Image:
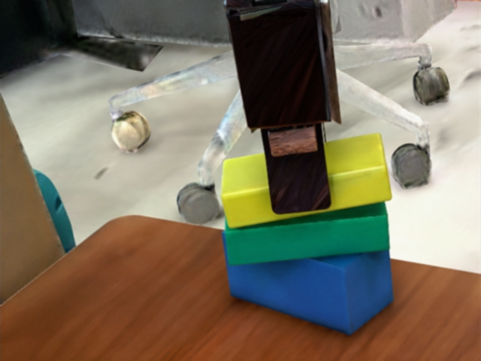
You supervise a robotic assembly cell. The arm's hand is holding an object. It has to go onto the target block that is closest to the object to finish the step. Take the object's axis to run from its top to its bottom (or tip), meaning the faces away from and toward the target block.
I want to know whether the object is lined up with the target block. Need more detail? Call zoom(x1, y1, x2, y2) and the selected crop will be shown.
zoom(140, 60, 430, 350)
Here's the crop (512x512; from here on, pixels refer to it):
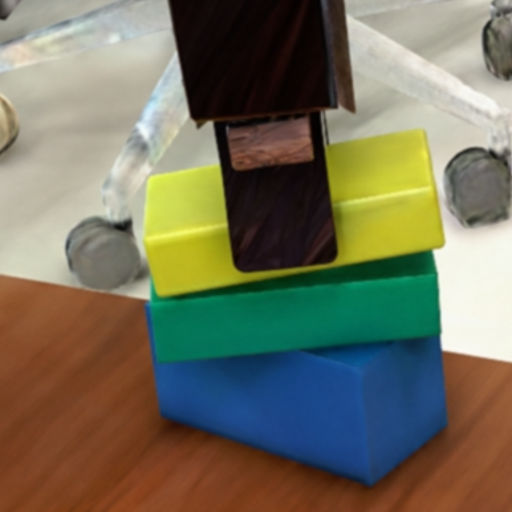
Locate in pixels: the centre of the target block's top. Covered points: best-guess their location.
[290, 258]
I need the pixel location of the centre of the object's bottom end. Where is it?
[299, 243]
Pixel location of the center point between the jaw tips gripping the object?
[285, 227]
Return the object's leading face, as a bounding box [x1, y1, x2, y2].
[156, 187, 447, 300]
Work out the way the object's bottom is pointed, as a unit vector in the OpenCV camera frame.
[0.21, 0.88, 0.43]
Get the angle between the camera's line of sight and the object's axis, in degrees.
63
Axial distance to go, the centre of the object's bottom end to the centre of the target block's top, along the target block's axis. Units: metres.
0.006 m
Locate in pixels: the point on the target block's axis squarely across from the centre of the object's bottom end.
[287, 234]
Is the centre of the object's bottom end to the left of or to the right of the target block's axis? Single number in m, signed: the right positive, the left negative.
0.002
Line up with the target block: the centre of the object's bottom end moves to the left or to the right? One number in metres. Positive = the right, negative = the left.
-0.002
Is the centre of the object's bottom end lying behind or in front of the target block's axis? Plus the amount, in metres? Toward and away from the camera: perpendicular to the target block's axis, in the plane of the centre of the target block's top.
0.005 m in front
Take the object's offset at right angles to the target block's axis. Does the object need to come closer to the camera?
No.
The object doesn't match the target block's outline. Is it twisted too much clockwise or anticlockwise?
clockwise
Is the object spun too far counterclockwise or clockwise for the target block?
Clockwise
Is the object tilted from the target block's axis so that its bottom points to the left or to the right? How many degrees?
5 deg right
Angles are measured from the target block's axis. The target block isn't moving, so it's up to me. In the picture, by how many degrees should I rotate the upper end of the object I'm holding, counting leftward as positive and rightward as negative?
-5°
